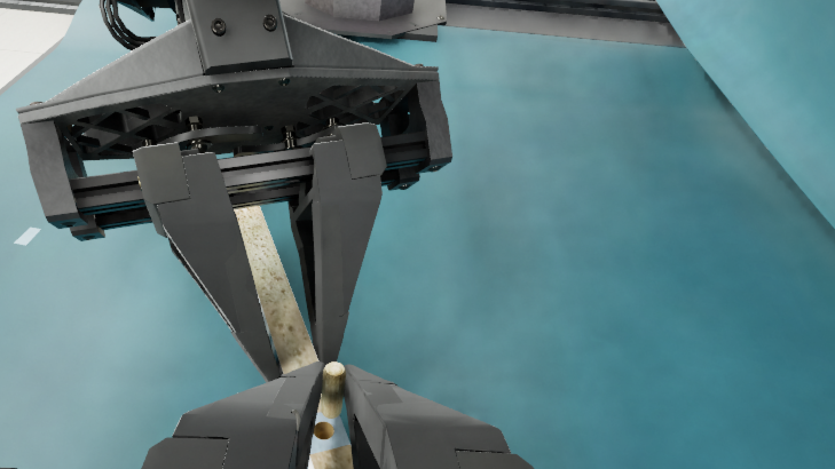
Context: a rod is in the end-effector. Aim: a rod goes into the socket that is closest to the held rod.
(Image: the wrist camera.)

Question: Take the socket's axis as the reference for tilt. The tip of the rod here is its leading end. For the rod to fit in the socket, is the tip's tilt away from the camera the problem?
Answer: No

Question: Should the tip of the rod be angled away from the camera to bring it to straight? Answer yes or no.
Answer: yes

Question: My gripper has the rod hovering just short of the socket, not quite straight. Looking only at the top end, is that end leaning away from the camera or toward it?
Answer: Away from the camera.

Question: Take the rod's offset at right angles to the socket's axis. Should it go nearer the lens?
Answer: Yes

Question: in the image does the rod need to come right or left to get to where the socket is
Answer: left

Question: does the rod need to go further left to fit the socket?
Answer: yes

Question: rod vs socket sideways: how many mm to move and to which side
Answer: 2 mm, left
